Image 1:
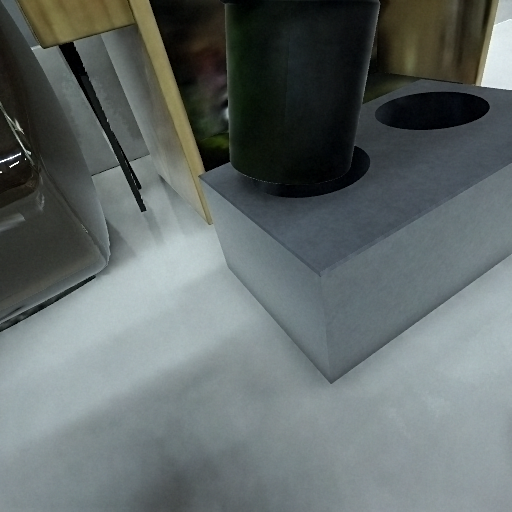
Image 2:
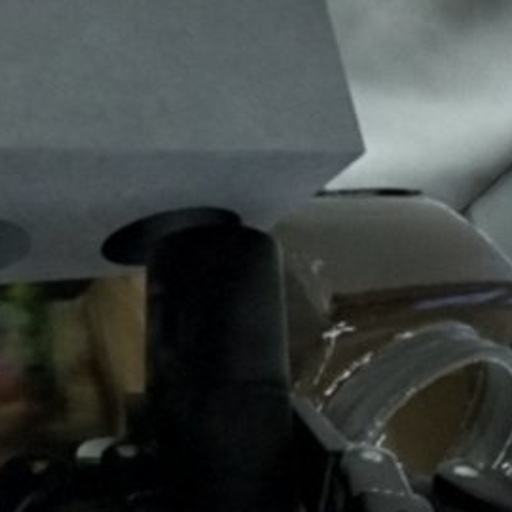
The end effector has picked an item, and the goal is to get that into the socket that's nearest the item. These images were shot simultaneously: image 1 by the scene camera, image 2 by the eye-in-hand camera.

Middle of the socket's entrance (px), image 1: [308, 166]
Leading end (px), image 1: [289, 160]
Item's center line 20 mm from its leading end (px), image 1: [293, 101]
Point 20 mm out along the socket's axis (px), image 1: [303, 114]
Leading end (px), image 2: [212, 256]
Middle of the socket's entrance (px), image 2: [171, 239]
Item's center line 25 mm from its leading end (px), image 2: [214, 330]
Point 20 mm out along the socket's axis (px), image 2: [183, 298]
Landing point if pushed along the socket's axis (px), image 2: [207, 232]
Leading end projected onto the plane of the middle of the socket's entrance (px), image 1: [292, 180]

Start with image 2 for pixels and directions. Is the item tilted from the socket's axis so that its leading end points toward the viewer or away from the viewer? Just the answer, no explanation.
Away

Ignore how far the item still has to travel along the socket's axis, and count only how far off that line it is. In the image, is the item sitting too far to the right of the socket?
Yes

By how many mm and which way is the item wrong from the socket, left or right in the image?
12 mm right

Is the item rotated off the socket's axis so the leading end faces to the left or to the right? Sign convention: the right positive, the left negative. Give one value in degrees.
10
